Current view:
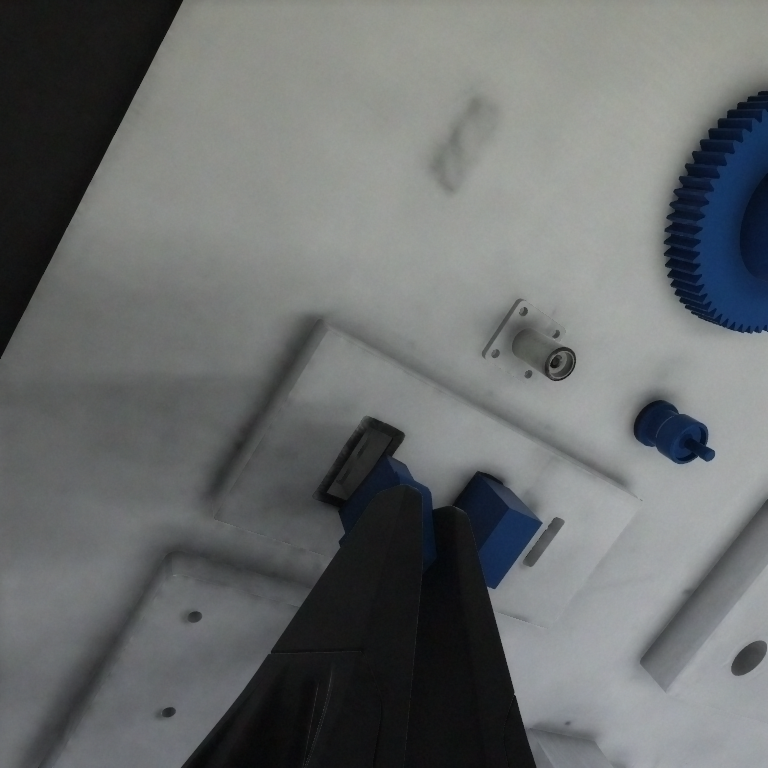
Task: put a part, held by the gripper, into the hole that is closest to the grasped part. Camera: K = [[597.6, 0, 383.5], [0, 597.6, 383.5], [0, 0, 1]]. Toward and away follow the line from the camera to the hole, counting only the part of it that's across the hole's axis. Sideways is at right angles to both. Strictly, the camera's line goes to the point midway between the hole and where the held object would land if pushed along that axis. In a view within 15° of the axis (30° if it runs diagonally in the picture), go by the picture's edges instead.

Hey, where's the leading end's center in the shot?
[371, 488]

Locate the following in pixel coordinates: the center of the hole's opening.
[360, 466]

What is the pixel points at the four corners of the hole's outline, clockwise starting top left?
[368, 426], [394, 438], [351, 504], [325, 493]

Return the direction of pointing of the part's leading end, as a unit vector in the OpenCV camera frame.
[-0.27, -0.45, 0.85]

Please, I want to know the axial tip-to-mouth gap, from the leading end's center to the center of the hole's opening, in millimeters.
4.1

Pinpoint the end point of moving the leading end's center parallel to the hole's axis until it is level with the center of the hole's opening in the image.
[366, 479]

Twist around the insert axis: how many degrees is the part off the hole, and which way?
3°, clockwise

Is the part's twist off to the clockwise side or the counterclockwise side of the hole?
clockwise

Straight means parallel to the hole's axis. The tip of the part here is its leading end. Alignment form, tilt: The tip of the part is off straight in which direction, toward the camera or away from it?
The tip is off straight by 2° toward the camera.

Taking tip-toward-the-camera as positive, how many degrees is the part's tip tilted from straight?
2 degrees

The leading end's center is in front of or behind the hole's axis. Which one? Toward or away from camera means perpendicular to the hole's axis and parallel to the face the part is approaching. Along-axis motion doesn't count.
Behind

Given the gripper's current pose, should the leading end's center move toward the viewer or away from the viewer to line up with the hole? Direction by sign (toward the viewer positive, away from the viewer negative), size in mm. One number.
4.2

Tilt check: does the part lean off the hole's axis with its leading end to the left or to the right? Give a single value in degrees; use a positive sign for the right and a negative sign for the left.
5

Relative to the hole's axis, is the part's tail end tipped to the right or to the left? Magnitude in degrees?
5 deg left
